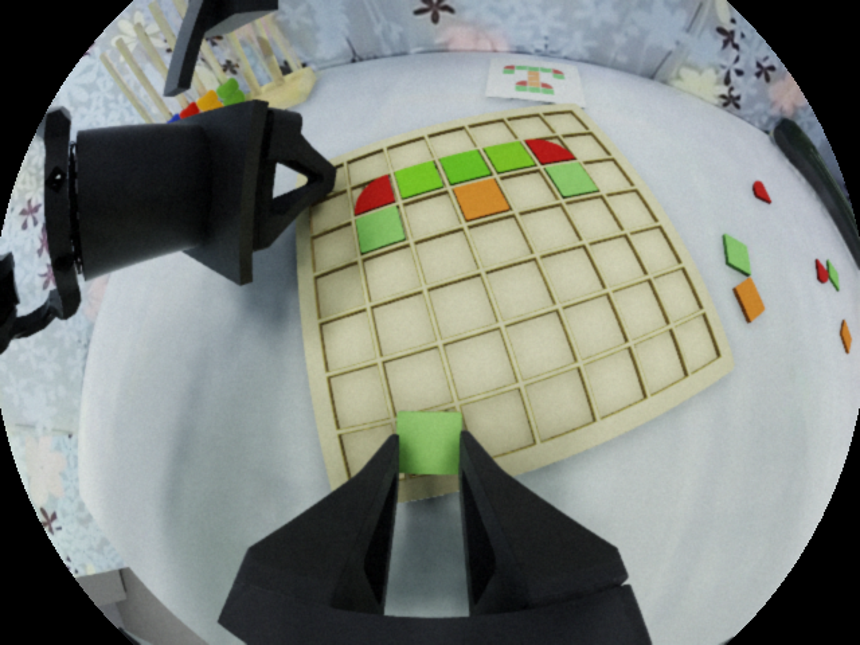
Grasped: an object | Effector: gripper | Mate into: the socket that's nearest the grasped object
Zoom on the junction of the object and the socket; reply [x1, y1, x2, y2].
[390, 350, 530, 490]
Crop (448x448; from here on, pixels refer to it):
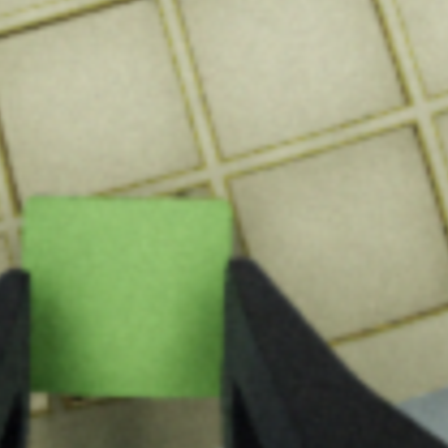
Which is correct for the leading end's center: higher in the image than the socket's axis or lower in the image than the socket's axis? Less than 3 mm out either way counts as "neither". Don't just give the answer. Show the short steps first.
Leading end at [127, 294], socket at [137, 298]
Gap along the axis ≈ 11.8 mm
Pushed straight in, it lands at [140, 286]
Its miss has a component of 12.2 px up in the image
Scale that way ≈ 7.14 px/mm
Offset = 12.2 / 7.14 = 1.7 mm
So: neither
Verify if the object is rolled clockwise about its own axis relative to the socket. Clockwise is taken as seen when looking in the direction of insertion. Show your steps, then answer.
Across its leading end, its midline runs from [26, 291] to [229, 295]
Matched to the socket, that would run from [30, 317] to [225, 269]
So it's rolled about 16° clockwise
So: Yes
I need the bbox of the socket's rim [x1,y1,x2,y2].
[21, 184, 257, 407]
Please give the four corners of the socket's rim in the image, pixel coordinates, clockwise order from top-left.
[21, 231], [207, 184], [257, 363], [67, 407]
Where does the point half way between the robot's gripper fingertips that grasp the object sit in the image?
[126, 303]
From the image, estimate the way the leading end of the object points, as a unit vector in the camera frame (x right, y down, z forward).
[0.06, 0.23, 0.97]
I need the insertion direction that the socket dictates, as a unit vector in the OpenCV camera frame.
[0.15, 0.29, 0.94]
